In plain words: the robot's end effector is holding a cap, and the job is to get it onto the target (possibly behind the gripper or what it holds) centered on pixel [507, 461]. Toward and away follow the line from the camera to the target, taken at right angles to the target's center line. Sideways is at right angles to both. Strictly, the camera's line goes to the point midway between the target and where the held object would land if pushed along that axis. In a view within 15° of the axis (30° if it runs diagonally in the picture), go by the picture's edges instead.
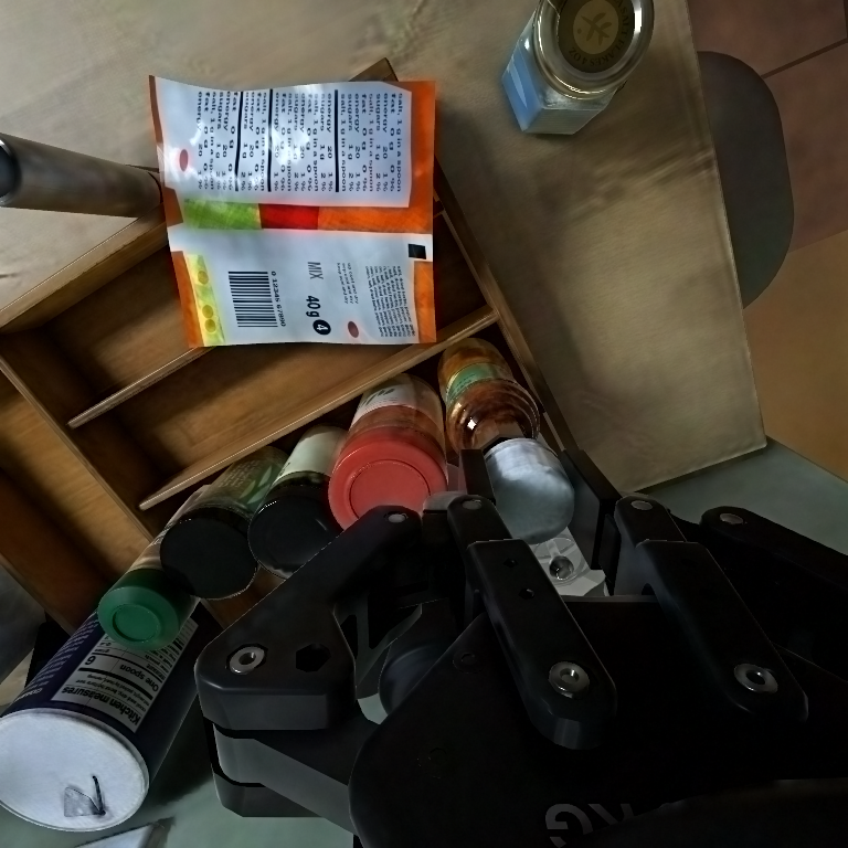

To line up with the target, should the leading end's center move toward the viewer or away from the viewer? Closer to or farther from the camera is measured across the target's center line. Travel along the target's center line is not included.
Away

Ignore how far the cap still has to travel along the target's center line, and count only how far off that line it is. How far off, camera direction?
4.6 mm too close to the camera.

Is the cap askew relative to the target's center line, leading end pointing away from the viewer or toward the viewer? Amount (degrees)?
Away, 0.7°

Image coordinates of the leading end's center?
(519, 478)

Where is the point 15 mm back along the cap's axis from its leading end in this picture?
(527, 499)

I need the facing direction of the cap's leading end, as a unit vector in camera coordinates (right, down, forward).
[0.00, -0.33, 0.95]

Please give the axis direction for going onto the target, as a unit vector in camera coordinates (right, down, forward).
[0.00, -0.34, 0.94]

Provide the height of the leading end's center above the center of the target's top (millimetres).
25.0 mm

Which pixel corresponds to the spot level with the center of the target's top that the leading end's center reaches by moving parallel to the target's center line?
(507, 450)
